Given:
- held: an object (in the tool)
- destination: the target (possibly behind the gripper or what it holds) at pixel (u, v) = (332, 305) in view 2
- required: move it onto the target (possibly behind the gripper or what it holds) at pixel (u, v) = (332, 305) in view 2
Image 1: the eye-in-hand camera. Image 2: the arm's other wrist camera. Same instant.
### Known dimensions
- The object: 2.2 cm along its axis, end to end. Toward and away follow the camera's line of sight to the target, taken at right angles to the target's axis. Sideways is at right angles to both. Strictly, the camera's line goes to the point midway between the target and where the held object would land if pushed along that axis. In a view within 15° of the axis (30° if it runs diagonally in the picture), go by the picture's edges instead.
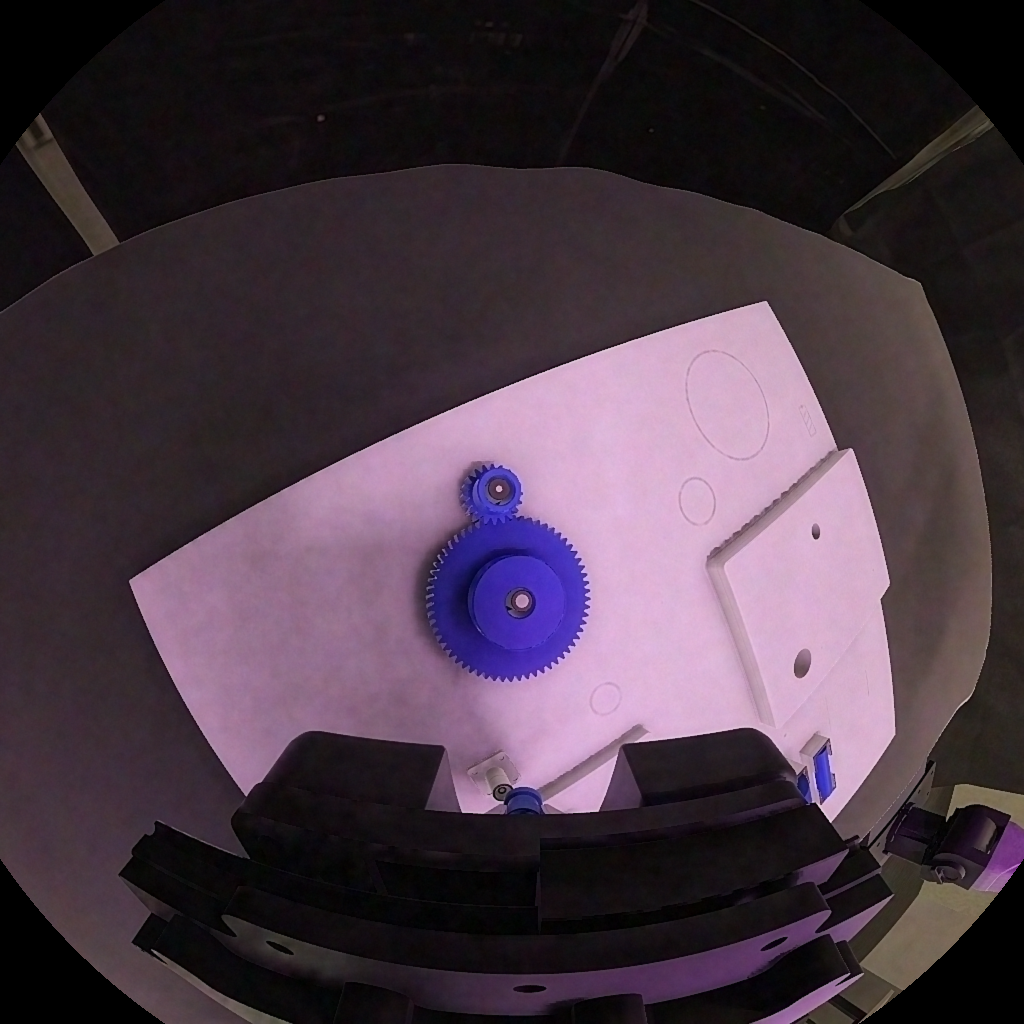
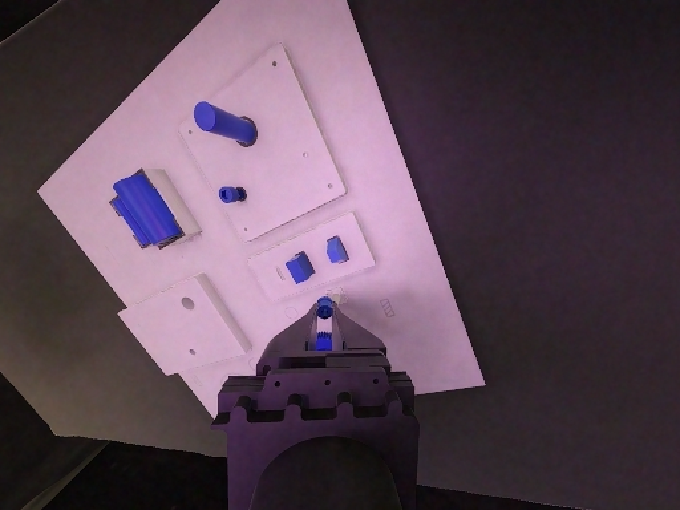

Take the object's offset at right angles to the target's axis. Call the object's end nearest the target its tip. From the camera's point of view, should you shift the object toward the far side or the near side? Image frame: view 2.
The far side

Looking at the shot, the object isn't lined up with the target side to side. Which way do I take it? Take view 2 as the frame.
Right

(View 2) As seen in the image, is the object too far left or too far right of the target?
Too far left

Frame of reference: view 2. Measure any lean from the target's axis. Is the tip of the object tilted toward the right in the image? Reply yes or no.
no

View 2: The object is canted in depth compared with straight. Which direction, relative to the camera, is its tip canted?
Away from the camera

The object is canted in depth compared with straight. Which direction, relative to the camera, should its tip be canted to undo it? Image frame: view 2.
Toward the camera
